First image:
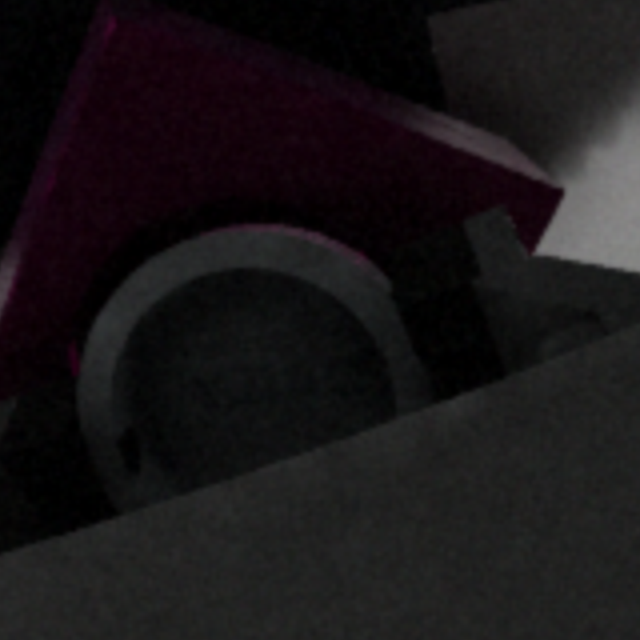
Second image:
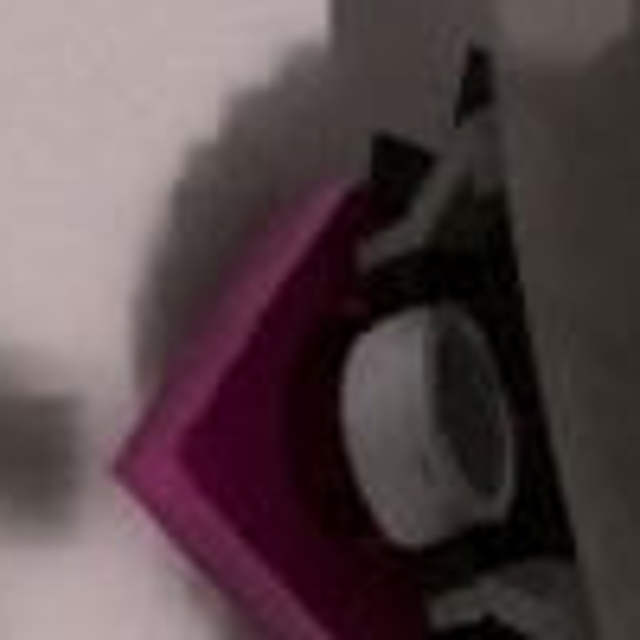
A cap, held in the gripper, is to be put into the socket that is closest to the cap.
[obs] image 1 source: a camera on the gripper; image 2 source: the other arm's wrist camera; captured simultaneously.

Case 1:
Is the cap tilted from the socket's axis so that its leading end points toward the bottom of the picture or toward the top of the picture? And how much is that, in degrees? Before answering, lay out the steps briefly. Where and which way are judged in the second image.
Leading end at (384, 442)
10 mm back along its center line: (429, 426)
If it were straight, that would be at (418, 437)
The difference has a component of 9.4 px toward the top of the picture
At about 5.88 px/mm, that's 9.4 / 5.88 = 1.6 mm
Its tail end leans asin(1.6 / 10) = 9° that way, so its leading end points toward the bottom of the picture
Answer: Down, 9 deg

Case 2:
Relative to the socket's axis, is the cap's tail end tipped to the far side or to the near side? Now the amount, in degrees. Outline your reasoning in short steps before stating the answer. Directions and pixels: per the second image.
Leading end at (384, 442)
10 mm back along its center line: (429, 426)
If it were straight, that would be at (418, 437)
The difference has a component of 16.5 px to the far side
At about 3.89 px/mm, that's 16.5 / 3.89 = 4.2 mm
Its tail end leans asin(4.2 / 10) = 25° that way, so its leading end points to the near side
Answer: Far side, 25 deg

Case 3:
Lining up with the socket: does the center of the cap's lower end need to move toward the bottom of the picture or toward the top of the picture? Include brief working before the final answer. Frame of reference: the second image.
Leading end at (384, 442), socket at (364, 423)
Gap along the axis ≈ 7.6 mm
Pushed straight in, it lands at (359, 446)
Its miss has a component of 22.5 px toward the bottom of the picture
Scale that way ≈ 5.73 px/mm
Offset = 22.5 / 5.73 = 3.9 mm
Answer: Up

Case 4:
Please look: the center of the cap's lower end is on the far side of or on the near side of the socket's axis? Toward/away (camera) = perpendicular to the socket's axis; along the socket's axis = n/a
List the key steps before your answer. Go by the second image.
The second image: leading end at (384, 442), socket at (364, 423)
The first image: leading end at (276, 377), socket at (233, 350)
Let g be the gap along the axis, d the offset away from the second image's camera, and s the offset downward in the second image
s ≈ 3.9 mm
In the second image it looks 3.4 mm out along the axis: 0.64 g + 0.77 d - 0.01 s = 3.4
In the first image it looks 4.8 mm out along the axis: 0.51 g - 0.85 d - 0.15 s = 4.8
Solving: g = 7.5 mm, d = -1.8 mm
Answer: Near side

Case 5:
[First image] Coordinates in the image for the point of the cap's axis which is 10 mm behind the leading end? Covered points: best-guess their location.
(263, 394)

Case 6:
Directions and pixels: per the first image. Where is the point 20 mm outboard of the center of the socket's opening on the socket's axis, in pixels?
(258, 434)

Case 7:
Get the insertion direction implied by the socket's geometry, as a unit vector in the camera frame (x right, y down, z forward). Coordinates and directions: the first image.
[-0.19, -0.36, 0.91]

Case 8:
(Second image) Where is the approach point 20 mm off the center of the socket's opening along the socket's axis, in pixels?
(431, 412)

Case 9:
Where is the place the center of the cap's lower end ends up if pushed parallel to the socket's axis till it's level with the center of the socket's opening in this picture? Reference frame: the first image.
(265, 348)

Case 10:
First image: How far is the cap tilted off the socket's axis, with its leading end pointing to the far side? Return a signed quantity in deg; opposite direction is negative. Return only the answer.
24

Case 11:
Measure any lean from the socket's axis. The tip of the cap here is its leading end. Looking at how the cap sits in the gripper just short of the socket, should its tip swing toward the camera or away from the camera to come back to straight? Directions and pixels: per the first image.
Its tip should swing 24° toward the camera.
